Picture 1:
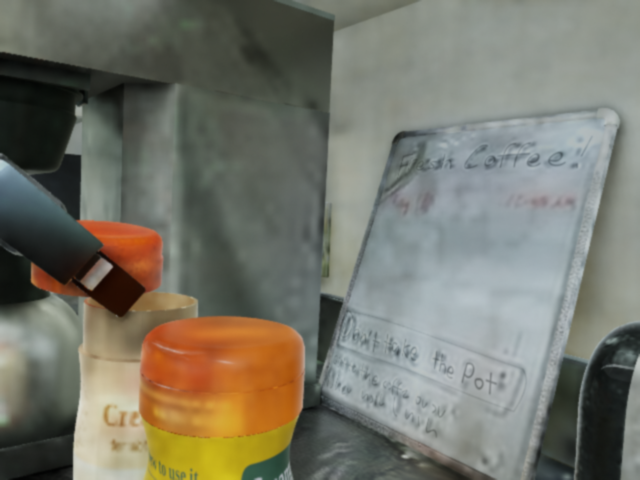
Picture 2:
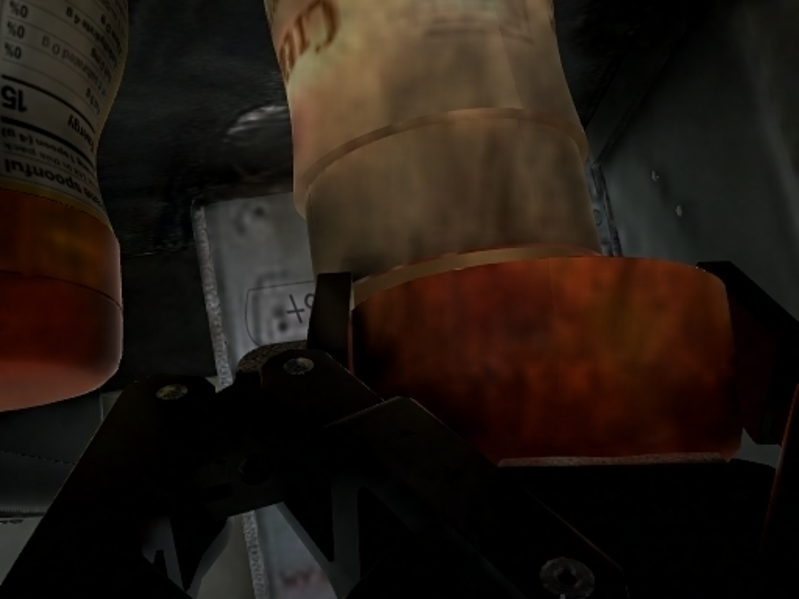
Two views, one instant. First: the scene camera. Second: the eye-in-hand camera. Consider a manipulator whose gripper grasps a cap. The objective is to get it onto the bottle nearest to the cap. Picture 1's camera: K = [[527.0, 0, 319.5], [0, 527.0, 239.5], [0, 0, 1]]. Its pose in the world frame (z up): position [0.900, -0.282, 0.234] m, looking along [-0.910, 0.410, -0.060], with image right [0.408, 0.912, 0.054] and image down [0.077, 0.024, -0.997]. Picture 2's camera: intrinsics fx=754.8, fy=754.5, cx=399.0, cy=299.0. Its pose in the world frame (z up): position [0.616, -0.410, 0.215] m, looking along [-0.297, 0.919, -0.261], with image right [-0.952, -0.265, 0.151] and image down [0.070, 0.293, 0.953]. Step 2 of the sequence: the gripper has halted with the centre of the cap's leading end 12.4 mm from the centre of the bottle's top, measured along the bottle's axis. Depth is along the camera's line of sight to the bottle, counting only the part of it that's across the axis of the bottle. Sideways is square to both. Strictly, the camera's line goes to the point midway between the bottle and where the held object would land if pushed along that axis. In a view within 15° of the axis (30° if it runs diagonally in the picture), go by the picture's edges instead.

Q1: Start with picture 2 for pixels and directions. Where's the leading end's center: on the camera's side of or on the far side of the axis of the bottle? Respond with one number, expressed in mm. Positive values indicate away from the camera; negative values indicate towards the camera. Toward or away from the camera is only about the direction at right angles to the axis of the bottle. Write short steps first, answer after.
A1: Picture 2: leading end at (529, 313), bottle at (460, 295)
Picture 1: leading end at (98, 280), bottle at (142, 300)
Let g be the gap along the axis, d the offset away from picture 2's camera, and s the offset to the right in picture 2
s ≈ 14.3 mm
In picture 2 it looks 6.2 mm out along the axis: 0.97 g + 0.25 d - 0.01 s = 6.2
In picture 1 it looks -26.5 mm across the axis (right is positive): 0.86 d - 0.51 s = -26.5
Solving: g = 12.3 mm, d = -22.3 mm
=> -22.3

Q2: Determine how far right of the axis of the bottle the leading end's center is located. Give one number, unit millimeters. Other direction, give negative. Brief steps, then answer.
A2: Leading end at (529, 313), bottle at (460, 295)
Gap along the axis ≈ 12.4 mm
Pushed straight on, it lands at (518, 257)
Its miss has a component of 63.3 px right
Scale that way ≈ 4.43 px/mm
Offset = 63.3 / 4.43 = 14.3 mm
=> 14.3

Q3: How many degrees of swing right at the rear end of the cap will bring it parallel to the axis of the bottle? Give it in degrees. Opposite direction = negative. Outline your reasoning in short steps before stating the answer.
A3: Leading end at (529, 313)
20 mm back along its center line: (537, 410)
If it were straight, that would be at (549, 409)
The difference has a component of 11.5 px left
At about 5.04 px/mm, that's 11.5 / 5.04 = 2.3 mm
Its rear end leans asin(2.3 / 20) = 7° that way, so its leading end points right
=> 7

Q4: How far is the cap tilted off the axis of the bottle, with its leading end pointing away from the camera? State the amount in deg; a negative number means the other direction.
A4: 1

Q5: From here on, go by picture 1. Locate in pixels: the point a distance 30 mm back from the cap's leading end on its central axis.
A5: (101, 233)

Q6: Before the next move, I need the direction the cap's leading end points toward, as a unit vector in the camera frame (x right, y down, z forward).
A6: [-0.12, 0.98, 0.15]

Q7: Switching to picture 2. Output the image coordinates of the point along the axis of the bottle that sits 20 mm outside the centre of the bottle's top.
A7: (475, 376)

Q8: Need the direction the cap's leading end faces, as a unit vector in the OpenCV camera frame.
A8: [-0.04, -0.96, 0.27]

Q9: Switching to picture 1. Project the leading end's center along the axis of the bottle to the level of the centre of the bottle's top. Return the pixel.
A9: (98, 300)
